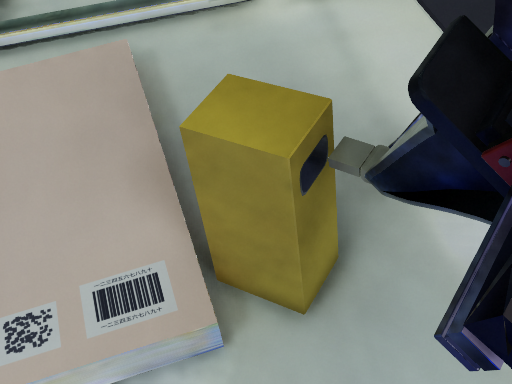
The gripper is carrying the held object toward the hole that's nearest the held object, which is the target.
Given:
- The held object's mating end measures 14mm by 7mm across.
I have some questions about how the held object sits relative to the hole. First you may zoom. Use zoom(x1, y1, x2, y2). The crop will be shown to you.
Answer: zoom(230, 50, 400, 220)
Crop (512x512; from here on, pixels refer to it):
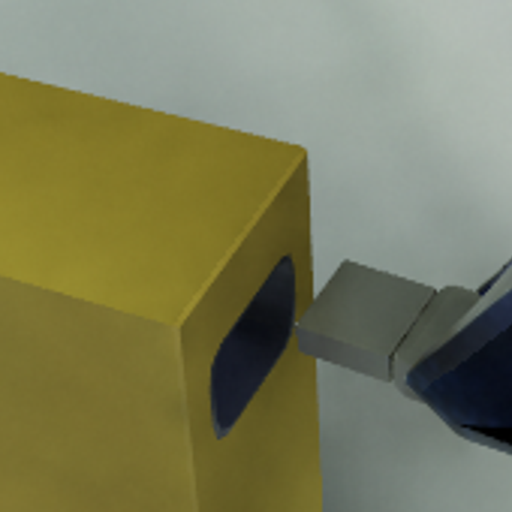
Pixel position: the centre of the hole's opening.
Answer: (254, 346)
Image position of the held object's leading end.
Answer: (320, 304)
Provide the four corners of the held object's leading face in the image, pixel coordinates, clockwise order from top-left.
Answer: (344, 256), (346, 285), (296, 353), (293, 324)
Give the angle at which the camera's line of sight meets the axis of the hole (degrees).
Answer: 70
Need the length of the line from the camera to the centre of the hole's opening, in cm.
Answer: 23.4 cm
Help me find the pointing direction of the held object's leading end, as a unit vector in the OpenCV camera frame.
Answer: [-0.83, -0.32, 0.46]
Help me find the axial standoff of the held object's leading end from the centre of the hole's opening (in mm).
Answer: 4.4
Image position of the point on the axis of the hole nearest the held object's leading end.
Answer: (289, 356)
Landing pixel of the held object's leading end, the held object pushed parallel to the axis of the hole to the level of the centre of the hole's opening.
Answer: (285, 295)
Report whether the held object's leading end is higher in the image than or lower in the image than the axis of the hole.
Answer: Higher
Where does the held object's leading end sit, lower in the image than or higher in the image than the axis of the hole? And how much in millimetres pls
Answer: 6.6 mm higher
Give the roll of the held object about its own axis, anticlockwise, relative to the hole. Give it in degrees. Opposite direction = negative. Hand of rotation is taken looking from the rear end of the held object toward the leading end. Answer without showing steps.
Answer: 4
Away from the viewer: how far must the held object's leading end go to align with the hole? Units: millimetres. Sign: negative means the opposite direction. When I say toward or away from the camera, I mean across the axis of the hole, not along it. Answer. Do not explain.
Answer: -5.1
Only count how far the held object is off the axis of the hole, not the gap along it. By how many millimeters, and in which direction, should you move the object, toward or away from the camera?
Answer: 5.1 mm toward the camera
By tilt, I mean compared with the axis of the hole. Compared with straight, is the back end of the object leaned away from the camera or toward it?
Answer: Toward the camera
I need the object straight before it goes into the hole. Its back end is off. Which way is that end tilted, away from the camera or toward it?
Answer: Toward the camera.
